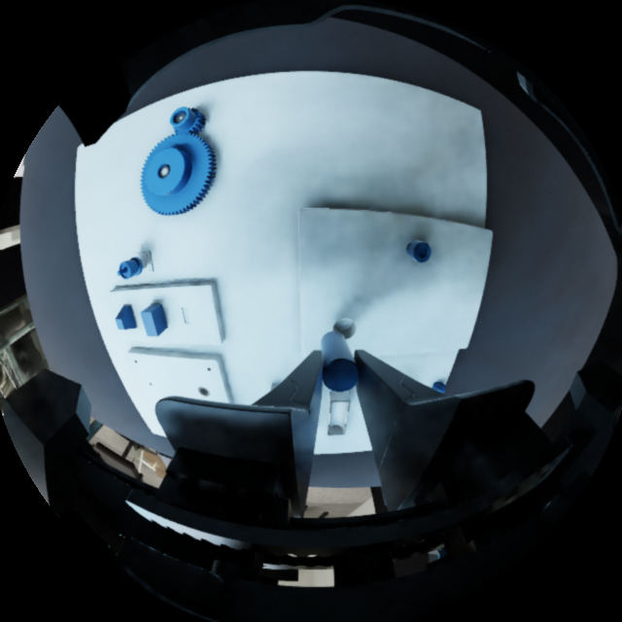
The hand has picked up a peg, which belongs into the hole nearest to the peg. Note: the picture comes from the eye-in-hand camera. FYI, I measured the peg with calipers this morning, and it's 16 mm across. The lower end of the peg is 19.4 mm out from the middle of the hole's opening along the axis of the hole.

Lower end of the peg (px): (333, 343)
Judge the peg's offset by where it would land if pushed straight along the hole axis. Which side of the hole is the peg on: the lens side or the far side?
the lens side
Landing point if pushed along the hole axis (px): (330, 328)
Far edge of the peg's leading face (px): (336, 354)
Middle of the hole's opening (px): (344, 329)
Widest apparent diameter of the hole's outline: 23 px
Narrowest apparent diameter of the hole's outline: 20 px
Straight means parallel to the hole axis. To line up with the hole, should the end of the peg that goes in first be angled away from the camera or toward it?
toward
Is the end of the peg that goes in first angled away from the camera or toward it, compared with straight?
away
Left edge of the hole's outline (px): (333, 332)
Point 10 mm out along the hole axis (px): (346, 336)
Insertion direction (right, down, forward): [-0.01, -0.40, 0.92]
